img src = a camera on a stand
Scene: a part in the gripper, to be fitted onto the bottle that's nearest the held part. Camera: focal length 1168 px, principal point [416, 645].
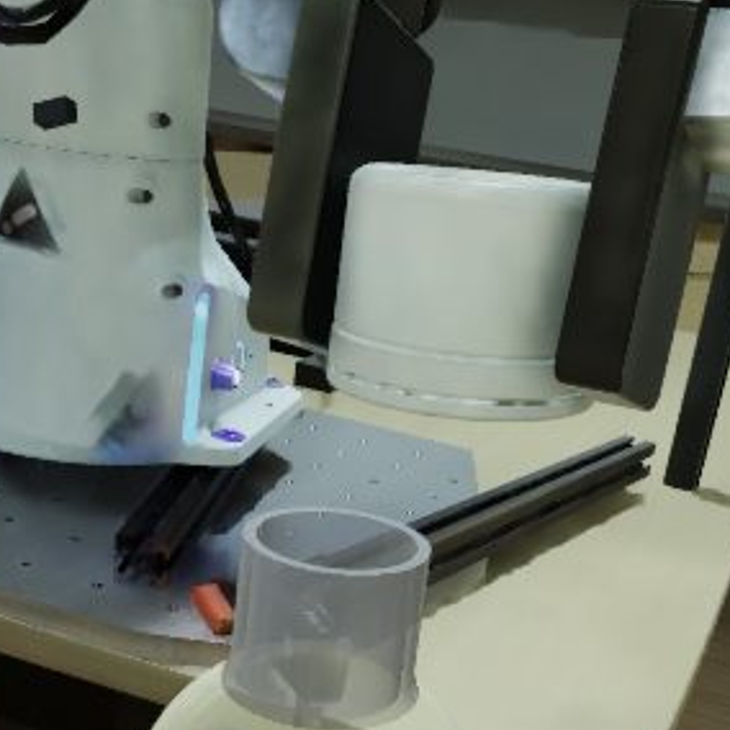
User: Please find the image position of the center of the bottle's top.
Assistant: [338, 538]
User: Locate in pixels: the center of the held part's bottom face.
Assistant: [460, 390]
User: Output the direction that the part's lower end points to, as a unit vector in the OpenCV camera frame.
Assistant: [-0.09, 0.90, 0.42]
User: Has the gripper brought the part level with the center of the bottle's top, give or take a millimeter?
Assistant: No
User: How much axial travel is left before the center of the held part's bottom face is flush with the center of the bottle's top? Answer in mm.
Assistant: 23 mm
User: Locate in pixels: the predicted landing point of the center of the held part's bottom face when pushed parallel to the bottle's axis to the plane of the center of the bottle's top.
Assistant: [432, 568]
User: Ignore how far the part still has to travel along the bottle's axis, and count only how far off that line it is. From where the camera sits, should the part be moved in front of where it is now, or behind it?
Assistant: behind
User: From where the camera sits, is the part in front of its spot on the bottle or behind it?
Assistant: in front
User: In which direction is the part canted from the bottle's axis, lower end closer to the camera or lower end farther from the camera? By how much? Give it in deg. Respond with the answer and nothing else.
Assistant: 0.4° closer
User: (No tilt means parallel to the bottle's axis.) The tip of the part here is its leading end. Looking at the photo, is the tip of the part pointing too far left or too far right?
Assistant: It's pointing too far right.
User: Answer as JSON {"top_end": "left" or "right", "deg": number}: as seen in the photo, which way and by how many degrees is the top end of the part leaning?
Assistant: {"top_end": "left", "deg": 2.7}
